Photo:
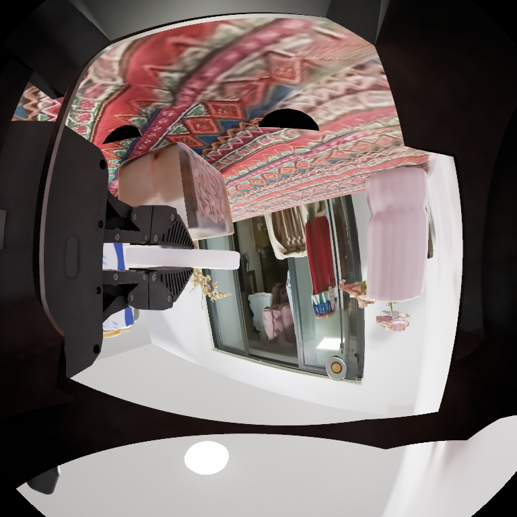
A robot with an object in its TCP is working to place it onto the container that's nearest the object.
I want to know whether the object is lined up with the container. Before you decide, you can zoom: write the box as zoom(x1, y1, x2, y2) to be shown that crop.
zoom(60, 120, 290, 350)
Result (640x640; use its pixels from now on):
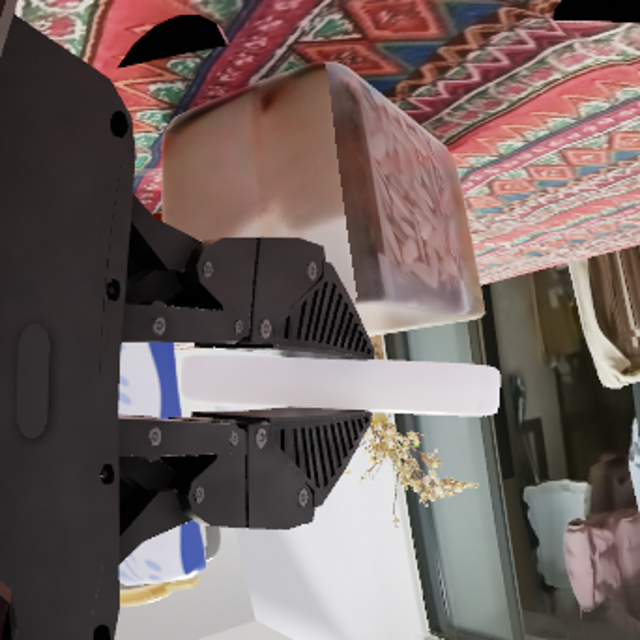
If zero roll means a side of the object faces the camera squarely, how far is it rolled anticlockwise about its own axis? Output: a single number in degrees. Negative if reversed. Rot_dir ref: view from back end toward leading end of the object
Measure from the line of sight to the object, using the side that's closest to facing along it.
12
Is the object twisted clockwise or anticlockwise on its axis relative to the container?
clockwise
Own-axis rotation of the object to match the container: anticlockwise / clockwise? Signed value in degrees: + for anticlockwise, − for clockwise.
17
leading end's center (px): (351, 367)
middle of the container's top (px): (347, 326)
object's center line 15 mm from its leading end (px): (350, 399)
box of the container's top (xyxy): [163, 297, 490, 342]
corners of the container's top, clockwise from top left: (163, 341), (366, 297), (490, 317), (336, 342)
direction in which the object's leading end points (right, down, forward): [0.03, -1.00, 0.03]
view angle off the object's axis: 87°
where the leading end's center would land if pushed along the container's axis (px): (346, 322)
